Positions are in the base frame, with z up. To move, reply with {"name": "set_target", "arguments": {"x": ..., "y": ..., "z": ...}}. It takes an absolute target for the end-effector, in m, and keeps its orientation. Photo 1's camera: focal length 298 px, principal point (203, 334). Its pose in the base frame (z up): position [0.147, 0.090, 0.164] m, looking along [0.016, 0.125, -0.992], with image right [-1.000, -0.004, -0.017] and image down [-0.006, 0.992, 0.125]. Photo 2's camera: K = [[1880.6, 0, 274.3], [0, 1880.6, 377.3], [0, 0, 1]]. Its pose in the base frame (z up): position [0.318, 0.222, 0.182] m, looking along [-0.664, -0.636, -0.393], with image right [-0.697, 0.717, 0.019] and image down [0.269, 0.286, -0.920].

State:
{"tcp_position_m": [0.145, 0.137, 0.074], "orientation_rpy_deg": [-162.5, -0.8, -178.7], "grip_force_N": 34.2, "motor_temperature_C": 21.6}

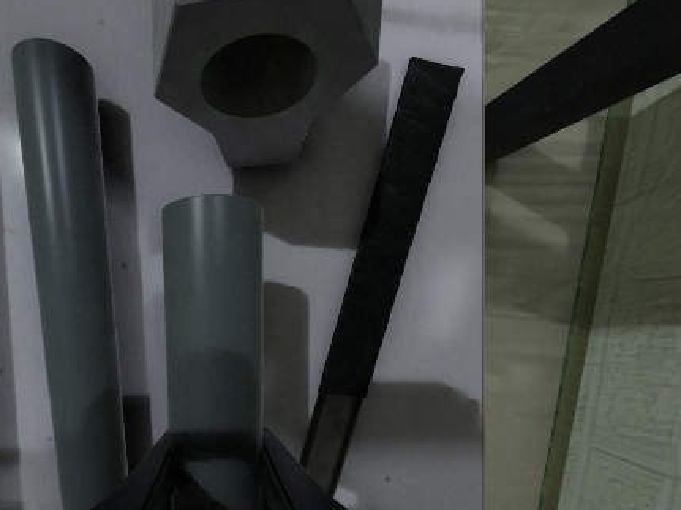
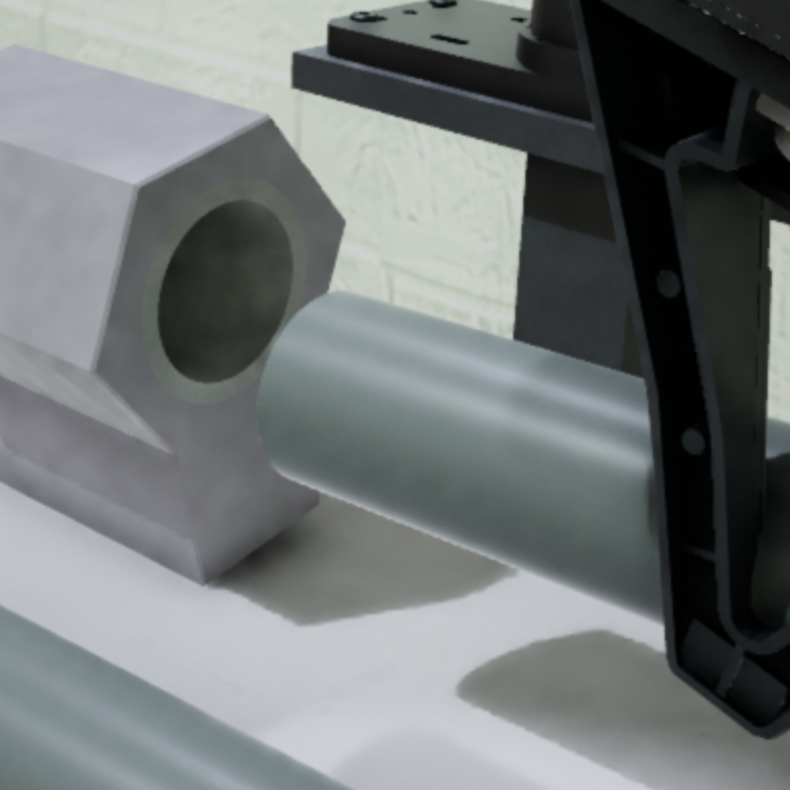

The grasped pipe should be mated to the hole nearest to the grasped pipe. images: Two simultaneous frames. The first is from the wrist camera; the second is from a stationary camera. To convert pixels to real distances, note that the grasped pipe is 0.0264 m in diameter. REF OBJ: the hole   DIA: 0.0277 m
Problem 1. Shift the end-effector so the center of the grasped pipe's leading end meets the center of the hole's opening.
{"name": "set_target", "arguments": {"x": 0.134, "y": 0.108, "z": 0.077}}
